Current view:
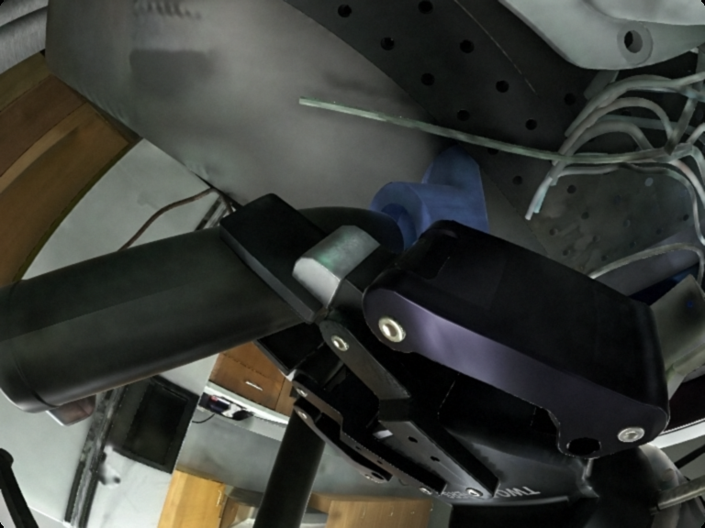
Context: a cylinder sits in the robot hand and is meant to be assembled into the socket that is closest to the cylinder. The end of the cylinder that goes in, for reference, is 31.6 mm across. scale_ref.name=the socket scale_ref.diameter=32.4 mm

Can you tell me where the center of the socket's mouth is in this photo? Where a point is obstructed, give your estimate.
[393, 240]
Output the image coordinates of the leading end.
[385, 240]
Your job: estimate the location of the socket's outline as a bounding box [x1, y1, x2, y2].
[374, 203, 417, 277]
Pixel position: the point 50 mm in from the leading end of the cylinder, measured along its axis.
[277, 271]
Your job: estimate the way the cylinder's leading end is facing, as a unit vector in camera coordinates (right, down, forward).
[0.80, -0.25, 0.54]
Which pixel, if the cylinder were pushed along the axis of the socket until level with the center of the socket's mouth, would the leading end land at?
[392, 240]
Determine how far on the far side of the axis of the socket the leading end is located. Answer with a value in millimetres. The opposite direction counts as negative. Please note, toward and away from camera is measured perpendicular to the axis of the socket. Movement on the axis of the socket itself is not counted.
0.4
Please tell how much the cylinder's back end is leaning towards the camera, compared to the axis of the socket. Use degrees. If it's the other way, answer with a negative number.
8
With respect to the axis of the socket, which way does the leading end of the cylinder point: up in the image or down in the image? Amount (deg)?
Up, 9 deg
